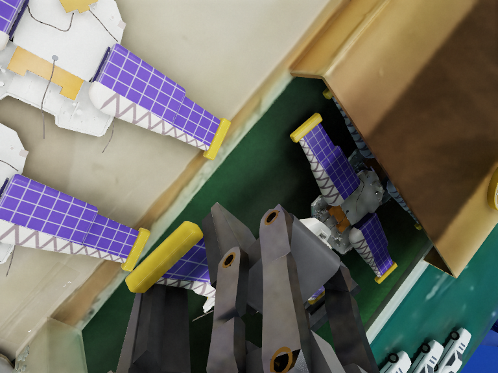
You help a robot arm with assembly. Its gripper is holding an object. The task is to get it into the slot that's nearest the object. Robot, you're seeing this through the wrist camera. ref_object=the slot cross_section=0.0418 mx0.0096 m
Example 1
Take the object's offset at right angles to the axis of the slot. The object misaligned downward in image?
No
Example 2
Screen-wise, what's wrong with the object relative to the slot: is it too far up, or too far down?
It's too far up on the screen.
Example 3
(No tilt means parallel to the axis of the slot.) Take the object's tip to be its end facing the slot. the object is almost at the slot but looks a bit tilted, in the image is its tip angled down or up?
its tip is angled up.
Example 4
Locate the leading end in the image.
(323, 290)
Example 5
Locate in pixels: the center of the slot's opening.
(319, 302)
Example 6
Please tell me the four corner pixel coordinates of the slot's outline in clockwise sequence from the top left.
(303, 310), (329, 287), (335, 293), (309, 317)
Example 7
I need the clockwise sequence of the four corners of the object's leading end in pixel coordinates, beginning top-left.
(308, 299), (334, 276), (339, 282), (312, 305)
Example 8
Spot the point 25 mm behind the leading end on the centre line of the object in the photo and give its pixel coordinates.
(317, 289)
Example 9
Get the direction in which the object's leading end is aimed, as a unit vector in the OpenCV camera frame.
[0.42, 0.30, 0.85]
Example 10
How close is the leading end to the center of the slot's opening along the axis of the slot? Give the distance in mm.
Can't tell exactly from this far: probably 0 to 30 mm. A closer look would settle it.
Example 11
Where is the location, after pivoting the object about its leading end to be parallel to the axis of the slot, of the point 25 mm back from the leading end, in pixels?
(318, 286)
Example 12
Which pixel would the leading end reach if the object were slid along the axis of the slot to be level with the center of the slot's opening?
(326, 293)
